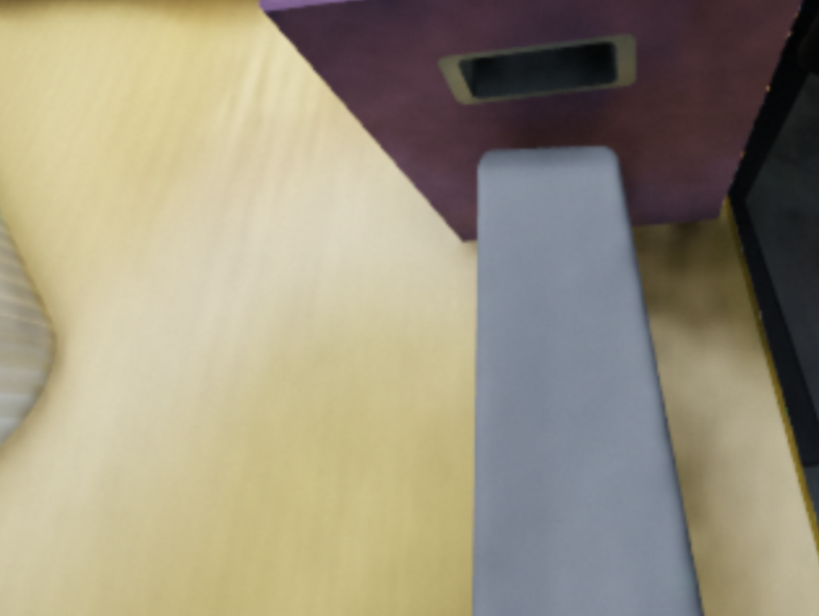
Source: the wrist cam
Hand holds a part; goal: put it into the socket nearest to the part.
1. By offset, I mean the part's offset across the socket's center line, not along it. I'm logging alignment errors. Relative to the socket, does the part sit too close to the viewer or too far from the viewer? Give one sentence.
It sits too far from the viewer.
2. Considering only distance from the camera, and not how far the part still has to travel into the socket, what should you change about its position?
Move it closer to the camera
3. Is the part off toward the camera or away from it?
away
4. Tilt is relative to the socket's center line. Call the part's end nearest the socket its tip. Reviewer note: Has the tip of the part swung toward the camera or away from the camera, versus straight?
The tip has swung 10° away from the camera.
